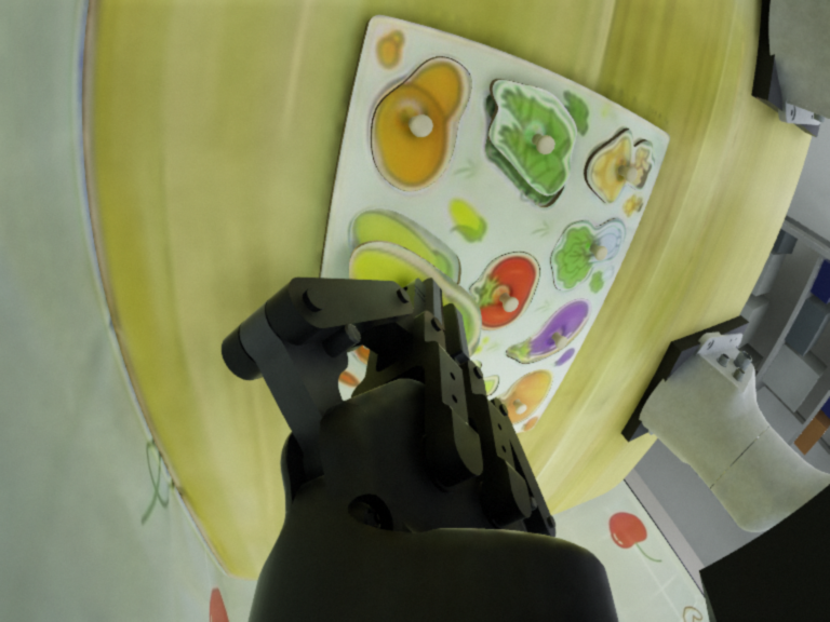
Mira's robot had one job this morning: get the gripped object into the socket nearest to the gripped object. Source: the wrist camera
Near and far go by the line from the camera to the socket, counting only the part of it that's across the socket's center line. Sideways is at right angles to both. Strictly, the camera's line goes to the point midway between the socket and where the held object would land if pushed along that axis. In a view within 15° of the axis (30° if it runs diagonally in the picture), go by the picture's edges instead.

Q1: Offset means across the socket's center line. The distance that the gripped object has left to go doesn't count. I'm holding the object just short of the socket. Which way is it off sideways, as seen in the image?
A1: Left.

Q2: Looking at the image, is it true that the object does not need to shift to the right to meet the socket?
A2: No

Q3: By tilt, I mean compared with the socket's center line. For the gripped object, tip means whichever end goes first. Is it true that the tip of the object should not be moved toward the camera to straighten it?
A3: No

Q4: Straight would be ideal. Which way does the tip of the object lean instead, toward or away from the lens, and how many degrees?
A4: Away from the lens, 13°
